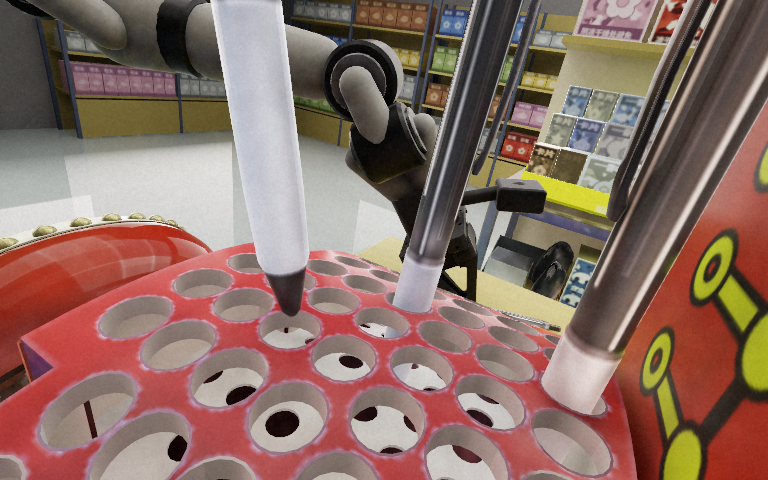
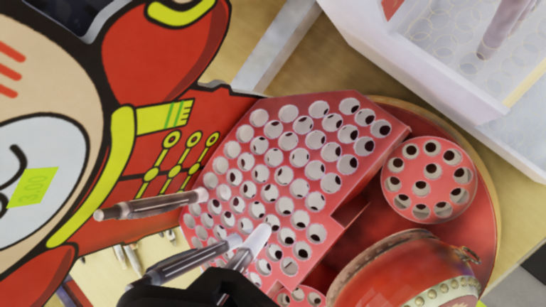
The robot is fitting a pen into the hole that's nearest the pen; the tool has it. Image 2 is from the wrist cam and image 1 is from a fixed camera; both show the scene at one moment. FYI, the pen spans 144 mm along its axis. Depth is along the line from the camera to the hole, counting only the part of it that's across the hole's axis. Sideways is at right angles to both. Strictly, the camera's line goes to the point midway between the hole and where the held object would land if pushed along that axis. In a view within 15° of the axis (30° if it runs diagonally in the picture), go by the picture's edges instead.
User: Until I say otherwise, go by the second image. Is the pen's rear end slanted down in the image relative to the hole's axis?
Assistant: yes
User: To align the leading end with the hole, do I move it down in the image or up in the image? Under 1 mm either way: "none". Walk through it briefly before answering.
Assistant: Leading end at (268, 224), hole at (271, 223)
Gap along the axis ≈ 4.4 mm
Pushed straight in, it lands at (271, 223)
Its miss has a component of 0.3 px up in the image
Scale that way ≈ 1.4 px/mm
Offset = 0.3 / 1.4 = 0.2 mm
So: none
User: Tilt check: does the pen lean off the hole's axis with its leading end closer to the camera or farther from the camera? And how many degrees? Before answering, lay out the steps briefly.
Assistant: Leading end at (268, 224)
50 mm back along its center line: (248, 250)
If it were straight, that would be at (234, 244)
The difference has a component of 8.8 px closer to the camera
At about 1.5 px/mm, that's 8.8 / 1.5 = 5.9 mm
Its rear end leans asin(5.9 / 50) = 7° that way, so its leading end points farther from the camera
So: farther, 7°
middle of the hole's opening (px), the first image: (291, 329)
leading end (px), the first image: (292, 313)
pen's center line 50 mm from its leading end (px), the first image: (254, 57)
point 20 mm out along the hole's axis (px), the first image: (296, 249)
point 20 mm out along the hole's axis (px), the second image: (259, 229)
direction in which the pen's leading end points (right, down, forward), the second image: [0.22, -0.10, 0.97]
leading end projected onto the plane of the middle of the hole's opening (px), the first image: (291, 329)
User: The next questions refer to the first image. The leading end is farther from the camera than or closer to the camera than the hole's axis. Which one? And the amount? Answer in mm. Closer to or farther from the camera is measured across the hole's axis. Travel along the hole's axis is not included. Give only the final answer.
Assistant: closer, 0.2 mm
